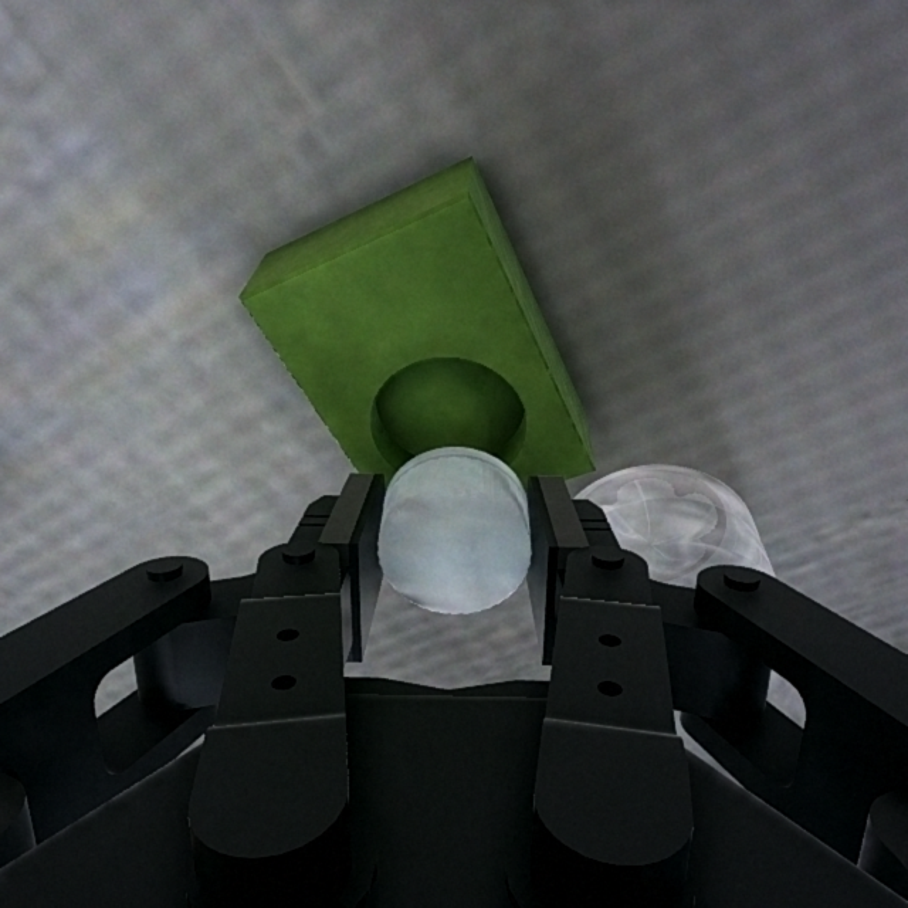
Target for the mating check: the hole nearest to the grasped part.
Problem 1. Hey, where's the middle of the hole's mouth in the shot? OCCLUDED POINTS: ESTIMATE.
(447, 426)
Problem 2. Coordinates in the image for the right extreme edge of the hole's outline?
(527, 433)
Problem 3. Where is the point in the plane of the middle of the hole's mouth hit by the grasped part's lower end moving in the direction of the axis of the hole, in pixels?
(459, 451)
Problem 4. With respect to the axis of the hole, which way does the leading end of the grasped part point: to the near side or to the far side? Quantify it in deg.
8° to the far side
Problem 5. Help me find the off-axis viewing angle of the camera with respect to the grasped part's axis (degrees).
33
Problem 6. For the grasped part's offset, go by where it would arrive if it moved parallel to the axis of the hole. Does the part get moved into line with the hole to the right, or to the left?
left
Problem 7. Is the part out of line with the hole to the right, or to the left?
right
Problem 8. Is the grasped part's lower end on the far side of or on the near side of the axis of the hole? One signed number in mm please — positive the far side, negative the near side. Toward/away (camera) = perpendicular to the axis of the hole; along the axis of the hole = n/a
6.8
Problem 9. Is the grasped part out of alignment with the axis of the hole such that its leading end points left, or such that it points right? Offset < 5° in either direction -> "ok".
ok
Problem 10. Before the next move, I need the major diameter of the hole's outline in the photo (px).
157
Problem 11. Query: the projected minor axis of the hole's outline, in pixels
130
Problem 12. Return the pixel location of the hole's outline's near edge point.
(453, 357)
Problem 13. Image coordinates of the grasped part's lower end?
(455, 511)
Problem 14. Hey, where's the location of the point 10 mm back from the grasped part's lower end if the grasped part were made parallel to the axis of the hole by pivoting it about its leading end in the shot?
(453, 543)
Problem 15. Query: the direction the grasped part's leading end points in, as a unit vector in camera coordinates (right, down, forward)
[0.03, -0.48, 0.88]
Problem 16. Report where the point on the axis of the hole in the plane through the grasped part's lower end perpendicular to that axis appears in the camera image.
(442, 484)
